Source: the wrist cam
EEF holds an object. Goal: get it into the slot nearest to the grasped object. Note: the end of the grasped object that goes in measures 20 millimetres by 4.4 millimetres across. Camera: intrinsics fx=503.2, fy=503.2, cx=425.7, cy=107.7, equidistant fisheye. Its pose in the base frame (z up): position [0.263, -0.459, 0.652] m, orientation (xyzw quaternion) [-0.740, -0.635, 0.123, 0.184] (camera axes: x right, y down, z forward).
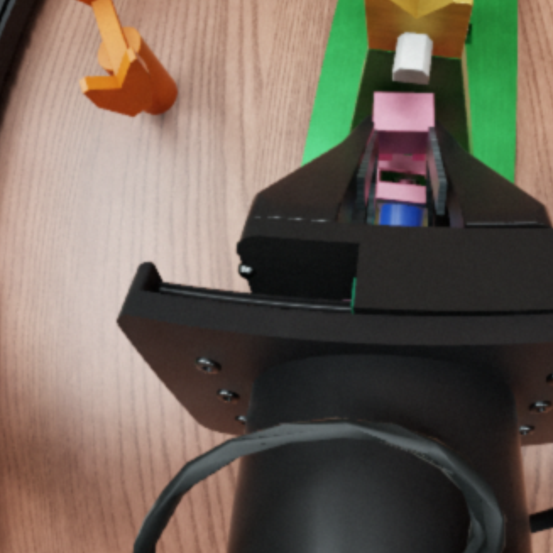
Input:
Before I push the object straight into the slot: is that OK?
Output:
No. Roll the object 6° clockwise, as seen from its upper end. Move the object 1.5 mm right and 6.8 mm toward the camera. Then push it straight in.
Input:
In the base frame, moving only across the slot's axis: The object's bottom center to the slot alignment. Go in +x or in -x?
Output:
+x
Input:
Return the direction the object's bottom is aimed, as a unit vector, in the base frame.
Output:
[0.00, 0.00, -1.00]
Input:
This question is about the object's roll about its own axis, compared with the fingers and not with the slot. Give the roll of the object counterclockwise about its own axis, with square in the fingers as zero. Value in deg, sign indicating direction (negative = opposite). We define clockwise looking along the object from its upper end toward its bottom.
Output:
1
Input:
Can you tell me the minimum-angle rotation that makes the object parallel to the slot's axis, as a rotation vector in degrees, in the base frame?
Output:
[0, 0, 0]
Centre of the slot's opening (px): (405, 177)
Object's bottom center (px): (402, 157)
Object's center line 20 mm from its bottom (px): (402, 139)
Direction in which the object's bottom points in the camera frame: [-0.06, 0.43, 0.90]
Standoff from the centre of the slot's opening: 5.2 mm
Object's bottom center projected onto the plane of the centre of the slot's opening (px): (401, 162)
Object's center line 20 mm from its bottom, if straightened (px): (402, 139)
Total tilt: 0°
